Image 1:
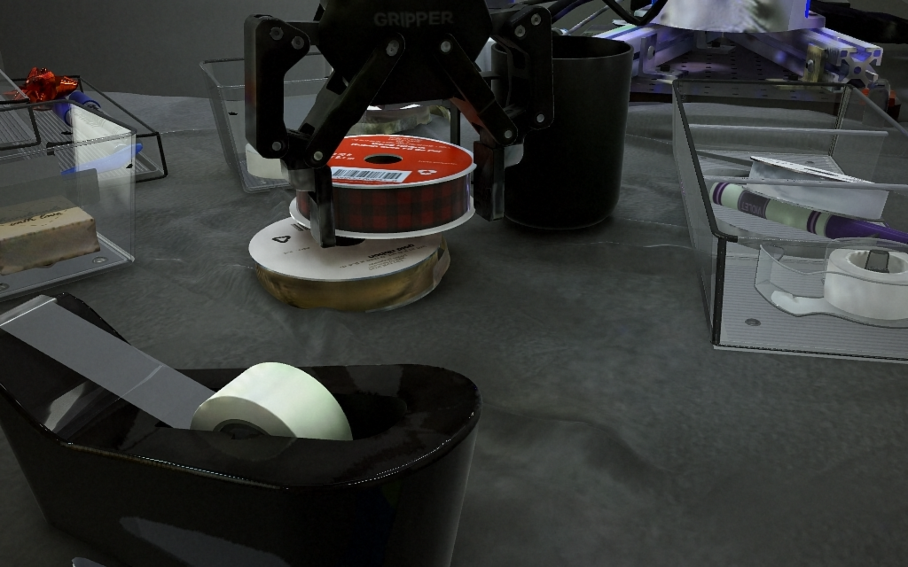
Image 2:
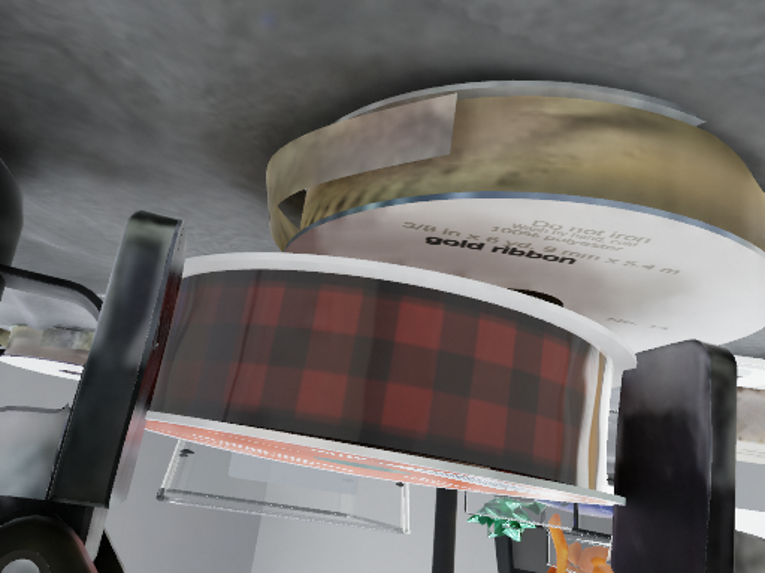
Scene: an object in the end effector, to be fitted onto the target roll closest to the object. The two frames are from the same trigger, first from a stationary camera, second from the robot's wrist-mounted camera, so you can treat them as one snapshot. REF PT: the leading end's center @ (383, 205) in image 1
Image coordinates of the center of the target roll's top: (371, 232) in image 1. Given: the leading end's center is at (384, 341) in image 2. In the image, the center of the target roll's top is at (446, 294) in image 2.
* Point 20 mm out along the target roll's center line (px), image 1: (369, 196)
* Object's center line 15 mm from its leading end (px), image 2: (373, 412)
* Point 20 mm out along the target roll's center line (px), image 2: (435, 388)
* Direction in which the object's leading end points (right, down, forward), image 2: [0.16, -0.94, 0.30]
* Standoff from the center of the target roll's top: 11 mm
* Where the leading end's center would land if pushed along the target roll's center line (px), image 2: (391, 292)
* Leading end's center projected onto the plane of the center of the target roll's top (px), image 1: (384, 224)

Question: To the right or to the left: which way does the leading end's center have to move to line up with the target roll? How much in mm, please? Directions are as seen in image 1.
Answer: 7 mm left

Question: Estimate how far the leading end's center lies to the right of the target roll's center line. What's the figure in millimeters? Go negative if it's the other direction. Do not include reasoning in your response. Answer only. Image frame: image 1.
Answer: +7

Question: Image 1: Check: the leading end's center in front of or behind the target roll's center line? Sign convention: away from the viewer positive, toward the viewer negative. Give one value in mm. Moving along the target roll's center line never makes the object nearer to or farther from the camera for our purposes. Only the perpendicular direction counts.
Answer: +10

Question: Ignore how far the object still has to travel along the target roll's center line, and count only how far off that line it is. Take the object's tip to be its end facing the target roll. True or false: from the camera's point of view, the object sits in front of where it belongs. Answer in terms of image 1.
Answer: False

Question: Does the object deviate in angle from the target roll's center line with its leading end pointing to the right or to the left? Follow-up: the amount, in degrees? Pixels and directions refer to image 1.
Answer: 1° left

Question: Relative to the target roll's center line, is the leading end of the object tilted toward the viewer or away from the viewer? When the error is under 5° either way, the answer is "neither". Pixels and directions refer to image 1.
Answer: neither

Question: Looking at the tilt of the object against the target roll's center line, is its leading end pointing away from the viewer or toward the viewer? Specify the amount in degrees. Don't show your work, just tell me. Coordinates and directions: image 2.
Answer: 0°

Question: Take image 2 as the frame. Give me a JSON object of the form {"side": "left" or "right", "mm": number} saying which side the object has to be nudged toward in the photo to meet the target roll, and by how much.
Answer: {"side": "right", "mm": 12}

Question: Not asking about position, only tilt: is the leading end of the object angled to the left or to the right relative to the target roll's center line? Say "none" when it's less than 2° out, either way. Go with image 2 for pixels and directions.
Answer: none

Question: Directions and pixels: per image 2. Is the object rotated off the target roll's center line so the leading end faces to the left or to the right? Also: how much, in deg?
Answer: 1° right
